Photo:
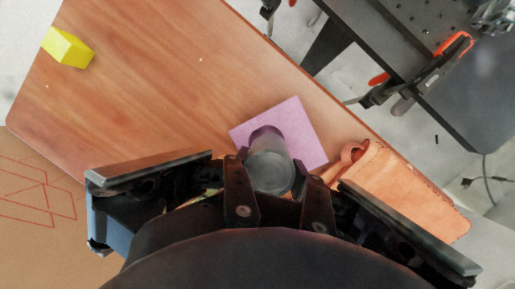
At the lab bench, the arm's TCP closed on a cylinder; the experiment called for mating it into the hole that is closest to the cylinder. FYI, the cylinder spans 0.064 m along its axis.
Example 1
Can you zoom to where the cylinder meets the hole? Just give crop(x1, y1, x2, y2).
crop(220, 100, 320, 200)
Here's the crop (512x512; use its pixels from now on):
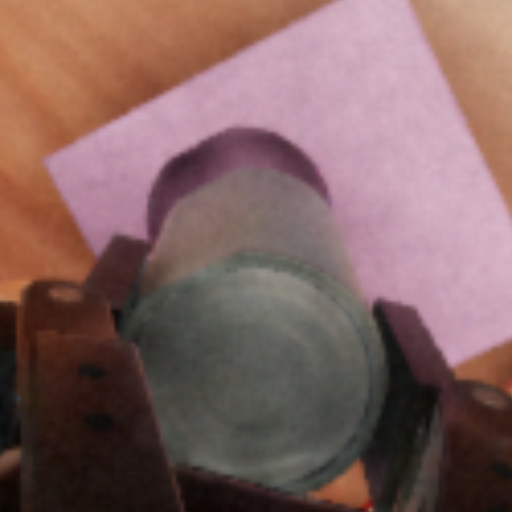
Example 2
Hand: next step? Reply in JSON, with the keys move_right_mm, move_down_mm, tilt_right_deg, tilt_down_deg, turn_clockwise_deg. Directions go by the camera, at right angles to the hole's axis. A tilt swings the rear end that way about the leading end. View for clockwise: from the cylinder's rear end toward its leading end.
{"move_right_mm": -2.8, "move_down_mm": -7.5, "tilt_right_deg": 1, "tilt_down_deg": -6, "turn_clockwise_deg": 0}
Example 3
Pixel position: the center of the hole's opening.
(238, 220)
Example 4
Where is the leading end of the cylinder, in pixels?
(250, 258)
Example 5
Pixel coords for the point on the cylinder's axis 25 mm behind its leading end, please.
(250, 297)
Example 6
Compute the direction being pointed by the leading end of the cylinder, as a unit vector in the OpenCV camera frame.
[0.07, -0.27, 0.96]
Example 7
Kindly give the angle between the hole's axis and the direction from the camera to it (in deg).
9.1
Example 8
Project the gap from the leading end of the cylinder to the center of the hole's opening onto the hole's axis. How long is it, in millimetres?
Unclear from nearly end-on: about 0 to 15 mm. A look from the side would settle it.
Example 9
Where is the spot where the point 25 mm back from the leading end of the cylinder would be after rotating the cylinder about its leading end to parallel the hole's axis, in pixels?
(252, 284)
